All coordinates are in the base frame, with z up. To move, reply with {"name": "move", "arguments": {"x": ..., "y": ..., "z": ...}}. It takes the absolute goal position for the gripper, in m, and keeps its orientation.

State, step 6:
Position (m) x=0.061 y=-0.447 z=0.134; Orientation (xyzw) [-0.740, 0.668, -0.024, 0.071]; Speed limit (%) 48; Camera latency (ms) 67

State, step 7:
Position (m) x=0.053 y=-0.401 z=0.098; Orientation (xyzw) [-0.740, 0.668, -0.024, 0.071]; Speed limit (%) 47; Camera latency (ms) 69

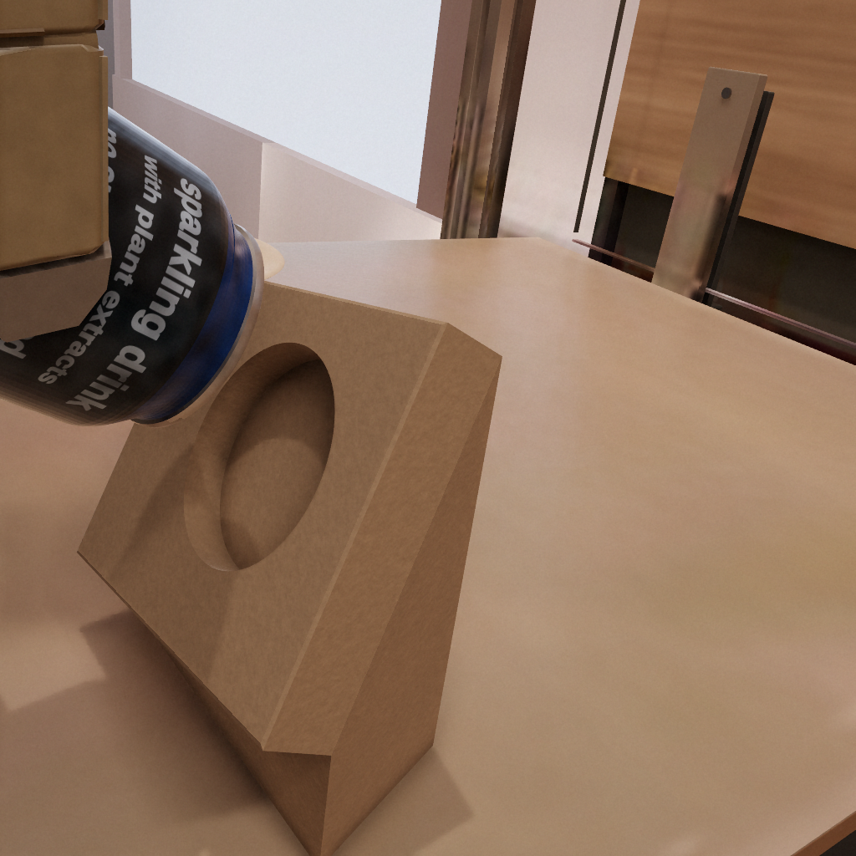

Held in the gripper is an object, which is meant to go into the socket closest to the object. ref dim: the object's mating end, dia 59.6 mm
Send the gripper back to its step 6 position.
{"name": "move", "arguments": {"x": 0.061, "y": -0.447, "z": 0.134}}
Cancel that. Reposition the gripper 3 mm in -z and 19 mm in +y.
{"name": "move", "arguments": {"x": 0.053, "y": -0.382, "z": 0.095}}
